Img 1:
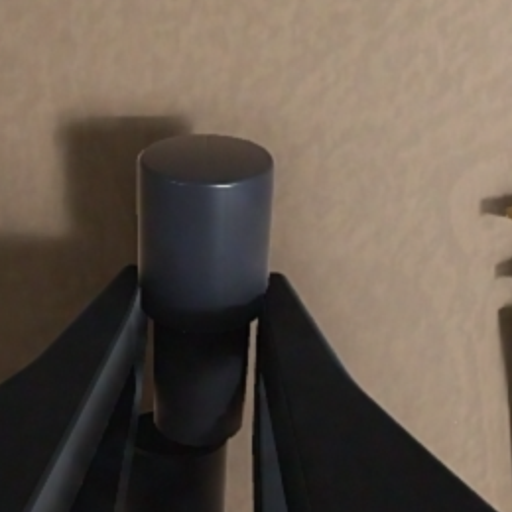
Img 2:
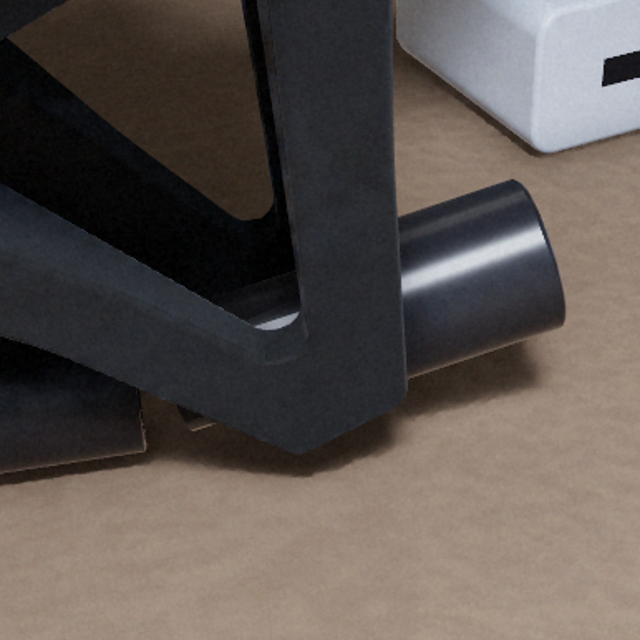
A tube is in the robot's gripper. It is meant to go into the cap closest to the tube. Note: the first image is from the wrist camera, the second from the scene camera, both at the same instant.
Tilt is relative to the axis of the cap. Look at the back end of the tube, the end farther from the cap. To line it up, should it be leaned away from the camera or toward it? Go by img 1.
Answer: Away
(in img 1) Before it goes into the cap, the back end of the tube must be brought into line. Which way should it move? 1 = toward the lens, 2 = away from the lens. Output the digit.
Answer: 2
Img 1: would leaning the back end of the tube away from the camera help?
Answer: yes
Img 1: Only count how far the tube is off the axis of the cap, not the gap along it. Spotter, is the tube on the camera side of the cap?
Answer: Yes
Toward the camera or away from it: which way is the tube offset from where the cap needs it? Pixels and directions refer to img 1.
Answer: Toward
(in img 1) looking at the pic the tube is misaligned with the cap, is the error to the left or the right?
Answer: to the right
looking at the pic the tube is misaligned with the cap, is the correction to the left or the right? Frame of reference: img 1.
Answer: to the left
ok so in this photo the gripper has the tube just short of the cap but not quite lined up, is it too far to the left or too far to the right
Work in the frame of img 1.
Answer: too far to the right
